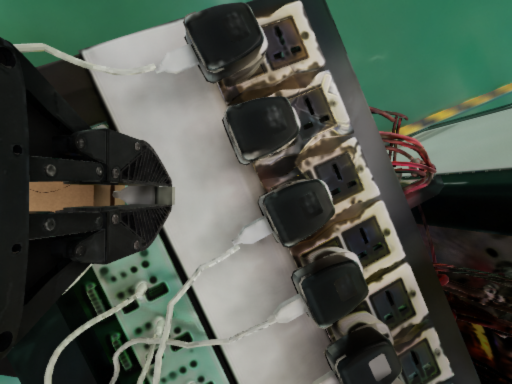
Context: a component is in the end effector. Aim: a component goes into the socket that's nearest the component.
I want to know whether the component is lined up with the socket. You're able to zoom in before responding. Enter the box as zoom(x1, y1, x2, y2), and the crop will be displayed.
zoom(90, 150, 190, 250)
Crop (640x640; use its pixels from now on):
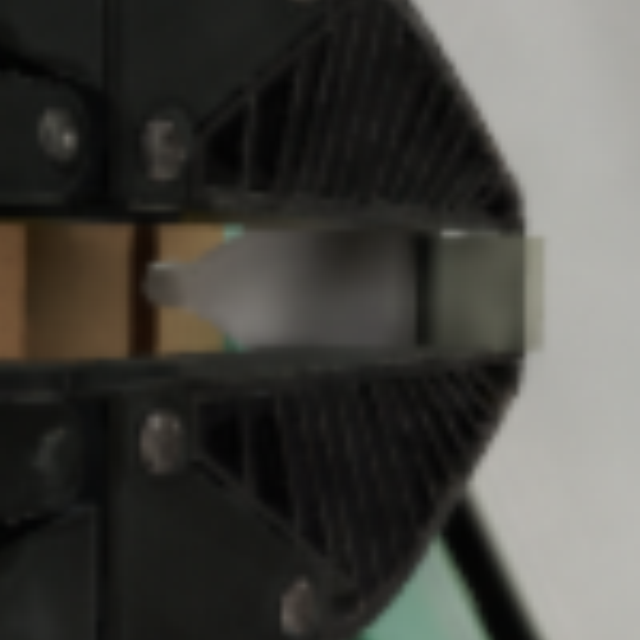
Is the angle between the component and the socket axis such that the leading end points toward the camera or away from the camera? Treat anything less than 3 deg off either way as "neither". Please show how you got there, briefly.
If it were straight, the component would be seen about 77° from end-on
It's seen about 55° from end-on
Its back end leans 77 - 55 = 22° toward the camera, so its leading end points away from the camera
Answer: Away
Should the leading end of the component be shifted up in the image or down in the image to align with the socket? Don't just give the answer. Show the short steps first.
Leading end at [158, 284], socket at [144, 299]
Gap along the axis ≈ 3.6 mm
Pushed straight in, it lands at [122, 284]
Its miss has a component of 15.7 px up in the image
Scale that way ≈ 9.05 px/mm
Offset = 15.7 / 9.05 = 1.7 mm
Answer: Down
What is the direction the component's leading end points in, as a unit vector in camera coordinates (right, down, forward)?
[-0.99, -0.02, 0.14]
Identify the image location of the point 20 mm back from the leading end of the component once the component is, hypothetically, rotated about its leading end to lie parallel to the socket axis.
[355, 286]
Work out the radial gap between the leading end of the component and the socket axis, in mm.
9.6
